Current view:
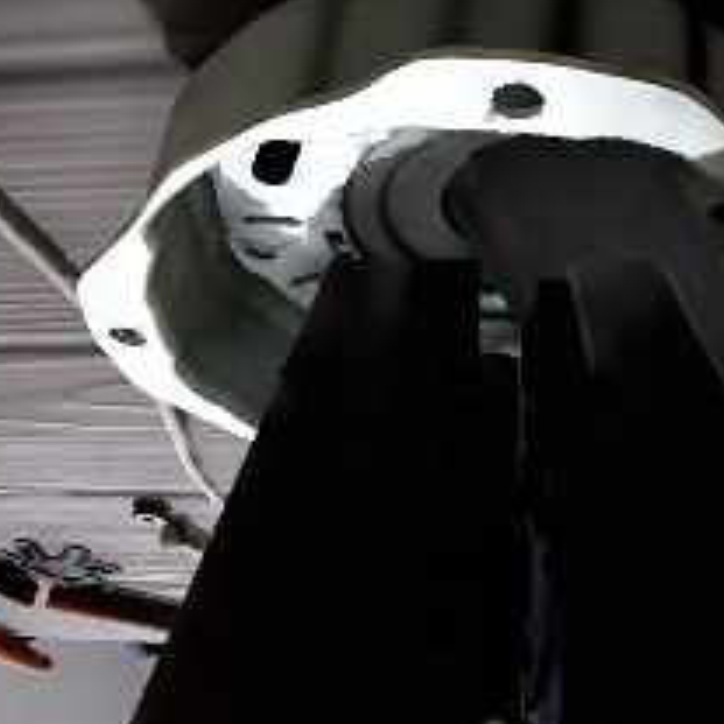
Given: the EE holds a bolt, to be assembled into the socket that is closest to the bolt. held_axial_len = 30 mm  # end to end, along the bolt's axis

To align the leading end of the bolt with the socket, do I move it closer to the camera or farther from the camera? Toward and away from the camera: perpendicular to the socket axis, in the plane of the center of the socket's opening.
farther
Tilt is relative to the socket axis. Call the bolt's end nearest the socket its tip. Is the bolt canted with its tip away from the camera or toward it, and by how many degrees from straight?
Tip away from the camera, 4°
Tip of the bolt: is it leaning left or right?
Left.
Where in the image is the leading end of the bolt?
[491, 362]
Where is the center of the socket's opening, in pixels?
[518, 101]
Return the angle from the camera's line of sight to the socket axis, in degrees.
49 degrees
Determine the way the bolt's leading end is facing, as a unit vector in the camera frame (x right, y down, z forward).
[0.02, -0.87, 0.49]
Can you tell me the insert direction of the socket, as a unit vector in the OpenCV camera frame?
[0.09, -0.90, 0.42]
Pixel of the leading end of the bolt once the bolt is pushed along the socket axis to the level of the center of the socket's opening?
[517, 85]
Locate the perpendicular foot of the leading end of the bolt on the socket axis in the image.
[493, 374]
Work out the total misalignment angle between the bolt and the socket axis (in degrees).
6 degrees
